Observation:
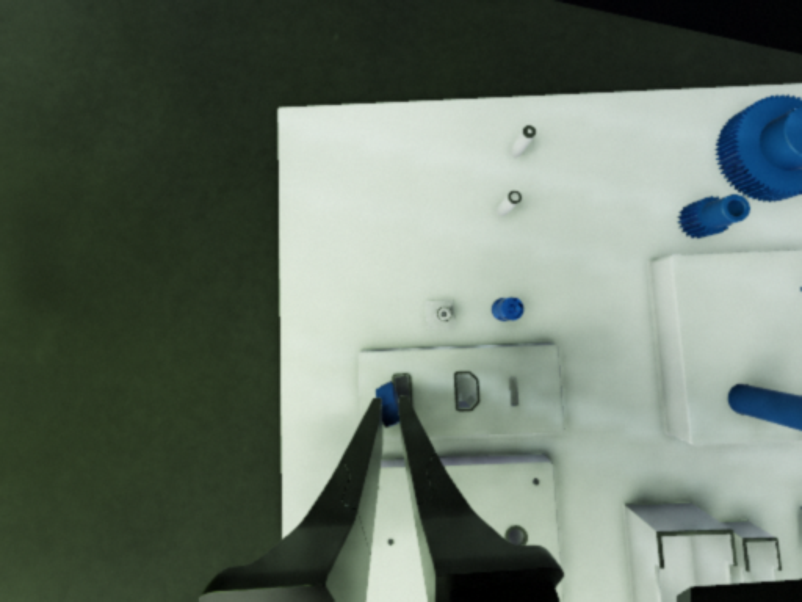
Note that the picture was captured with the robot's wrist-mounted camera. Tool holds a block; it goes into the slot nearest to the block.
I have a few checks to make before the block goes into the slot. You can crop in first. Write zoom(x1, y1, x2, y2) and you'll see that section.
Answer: zoom(310, 290, 470, 450)
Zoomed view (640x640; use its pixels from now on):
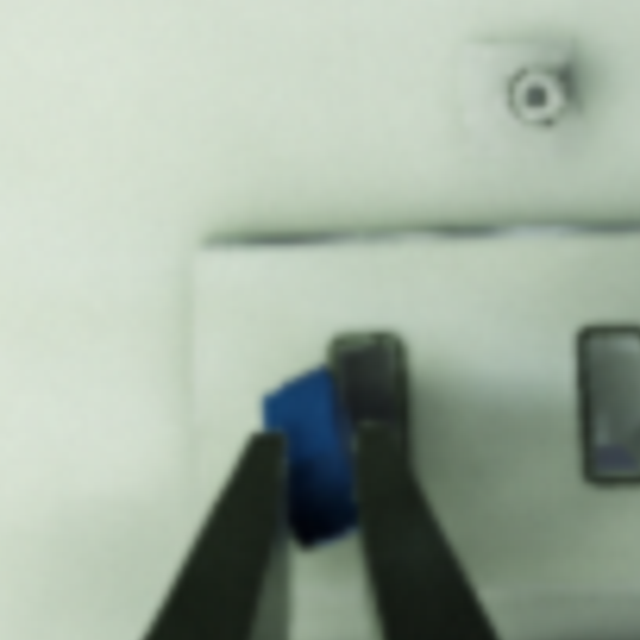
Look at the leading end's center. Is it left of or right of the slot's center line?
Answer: left
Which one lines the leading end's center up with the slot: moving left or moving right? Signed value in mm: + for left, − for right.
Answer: -6
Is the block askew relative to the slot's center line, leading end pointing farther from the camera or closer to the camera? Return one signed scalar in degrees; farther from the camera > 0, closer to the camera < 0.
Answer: 0
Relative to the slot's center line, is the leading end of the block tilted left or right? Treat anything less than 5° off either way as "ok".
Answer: ok
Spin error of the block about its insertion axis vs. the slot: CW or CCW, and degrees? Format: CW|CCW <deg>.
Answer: CCW 21
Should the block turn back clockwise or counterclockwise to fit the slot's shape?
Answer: clockwise
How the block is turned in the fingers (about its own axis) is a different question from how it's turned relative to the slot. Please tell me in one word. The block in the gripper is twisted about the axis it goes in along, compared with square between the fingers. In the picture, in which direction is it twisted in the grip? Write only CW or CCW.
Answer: CCW
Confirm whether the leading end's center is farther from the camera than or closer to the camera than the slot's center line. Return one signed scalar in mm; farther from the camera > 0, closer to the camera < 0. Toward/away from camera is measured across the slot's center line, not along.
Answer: 3
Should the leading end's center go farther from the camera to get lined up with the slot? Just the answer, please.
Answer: no
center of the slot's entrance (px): (368, 415)
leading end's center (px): (328, 431)
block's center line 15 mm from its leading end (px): (323, 467)
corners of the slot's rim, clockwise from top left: (339, 347), (392, 345), (397, 484), (345, 486)
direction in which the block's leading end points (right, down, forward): [0.01, 0.07, 1.00]
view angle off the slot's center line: 16°
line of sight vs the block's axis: 17°
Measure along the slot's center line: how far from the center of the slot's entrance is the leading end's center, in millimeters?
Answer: Unclear at this size: probably 0 to 10 mm. A closer look would help.
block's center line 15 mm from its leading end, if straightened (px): (323, 467)
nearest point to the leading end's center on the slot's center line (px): (368, 417)
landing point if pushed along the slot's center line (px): (328, 429)
